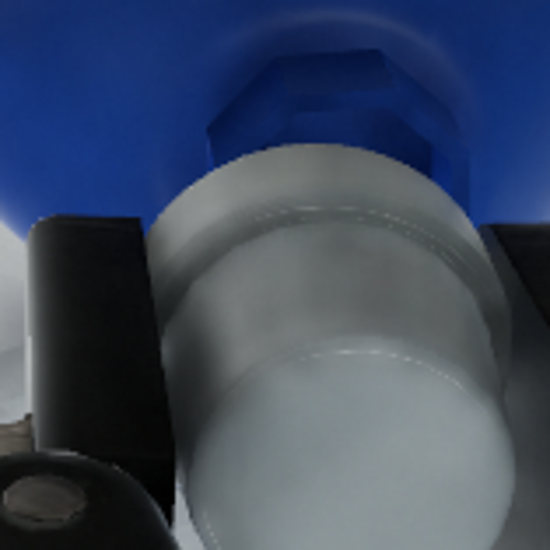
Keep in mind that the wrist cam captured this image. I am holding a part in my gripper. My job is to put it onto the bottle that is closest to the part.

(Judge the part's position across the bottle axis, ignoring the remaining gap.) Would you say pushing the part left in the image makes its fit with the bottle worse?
Yes
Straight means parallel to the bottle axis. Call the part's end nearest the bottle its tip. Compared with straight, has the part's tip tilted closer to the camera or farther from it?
Farther from the camera.
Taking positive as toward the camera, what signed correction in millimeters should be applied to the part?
-2 mm
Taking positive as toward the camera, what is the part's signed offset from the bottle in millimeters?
+2 mm
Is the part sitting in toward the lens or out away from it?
in
